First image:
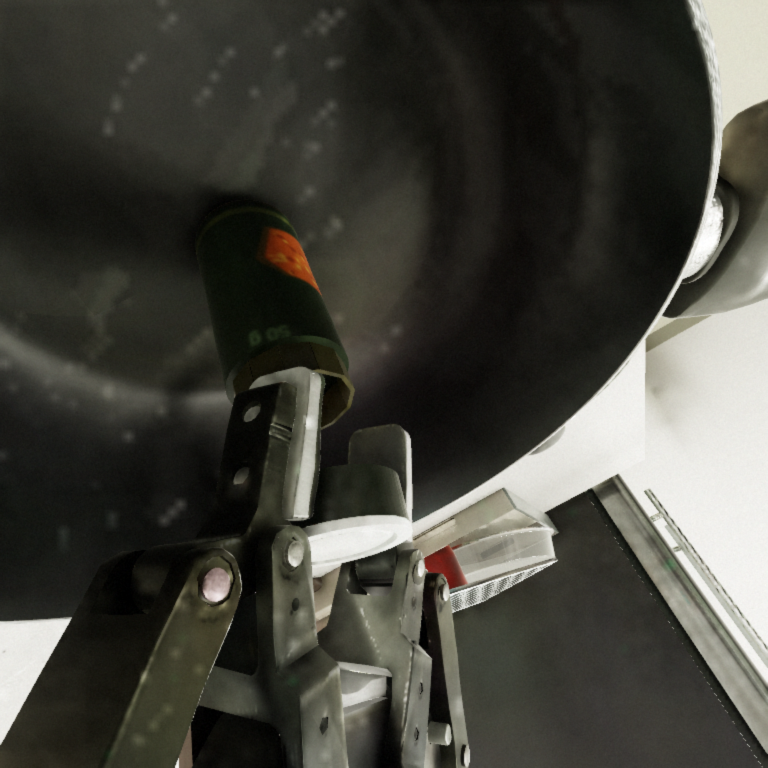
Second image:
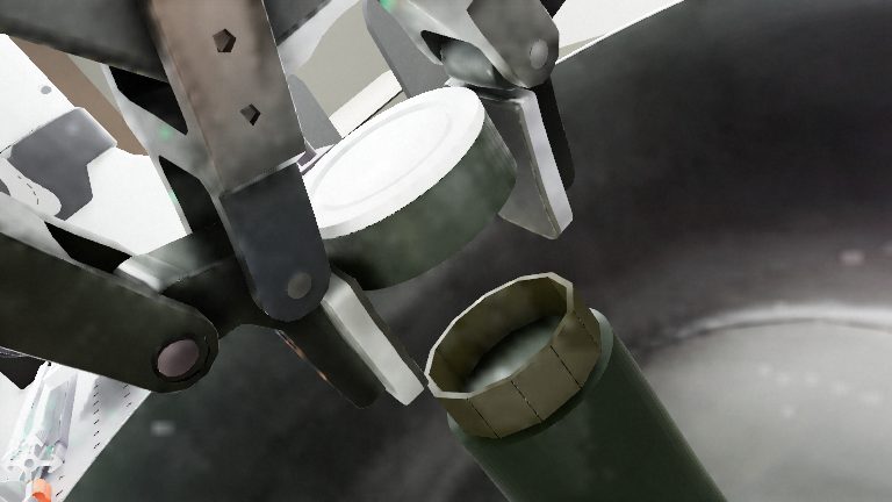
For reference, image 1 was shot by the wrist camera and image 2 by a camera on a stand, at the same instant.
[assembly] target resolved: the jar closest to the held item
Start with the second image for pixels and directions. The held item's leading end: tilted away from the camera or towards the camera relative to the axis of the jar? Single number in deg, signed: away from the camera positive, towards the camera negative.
8
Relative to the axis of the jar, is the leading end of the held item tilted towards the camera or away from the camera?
Away
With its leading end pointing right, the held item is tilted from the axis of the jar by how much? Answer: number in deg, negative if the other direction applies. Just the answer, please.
-1
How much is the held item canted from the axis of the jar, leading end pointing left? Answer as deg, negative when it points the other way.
1
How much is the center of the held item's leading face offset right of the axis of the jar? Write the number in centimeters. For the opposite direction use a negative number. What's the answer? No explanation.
0.2
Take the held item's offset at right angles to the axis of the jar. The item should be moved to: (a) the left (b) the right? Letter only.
a
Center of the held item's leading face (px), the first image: (329, 495)
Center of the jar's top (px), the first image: (299, 408)
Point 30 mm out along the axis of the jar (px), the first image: (327, 496)
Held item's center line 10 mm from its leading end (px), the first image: (335, 531)
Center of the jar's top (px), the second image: (495, 331)
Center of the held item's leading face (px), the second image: (423, 214)
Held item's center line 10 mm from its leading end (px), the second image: (394, 173)
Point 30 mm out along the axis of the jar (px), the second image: (409, 218)
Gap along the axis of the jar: 2.9 cm
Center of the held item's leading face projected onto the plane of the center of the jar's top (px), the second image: (505, 323)
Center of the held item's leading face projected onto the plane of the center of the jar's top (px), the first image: (302, 412)
